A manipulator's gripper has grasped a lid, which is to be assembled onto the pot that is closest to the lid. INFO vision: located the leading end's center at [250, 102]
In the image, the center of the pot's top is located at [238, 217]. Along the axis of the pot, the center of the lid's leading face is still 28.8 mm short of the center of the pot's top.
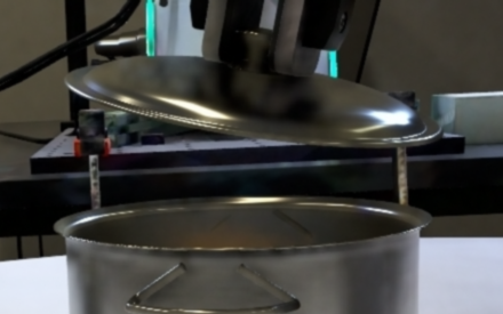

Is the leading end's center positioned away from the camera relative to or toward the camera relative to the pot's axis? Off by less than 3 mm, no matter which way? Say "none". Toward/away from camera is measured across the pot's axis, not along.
away

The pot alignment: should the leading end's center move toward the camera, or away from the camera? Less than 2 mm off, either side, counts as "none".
toward

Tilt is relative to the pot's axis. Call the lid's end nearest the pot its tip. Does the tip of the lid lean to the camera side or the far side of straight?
It leans to the far side, by 7°.

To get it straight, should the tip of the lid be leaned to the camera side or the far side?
Lean it 7° to the camera side.
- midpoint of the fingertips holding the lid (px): [257, 65]
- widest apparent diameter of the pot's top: 379 px
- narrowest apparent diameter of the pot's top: 53 px
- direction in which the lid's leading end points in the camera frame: [-0.11, 0.94, 0.33]
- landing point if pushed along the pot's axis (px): [252, 213]
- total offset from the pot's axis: 9.0 mm
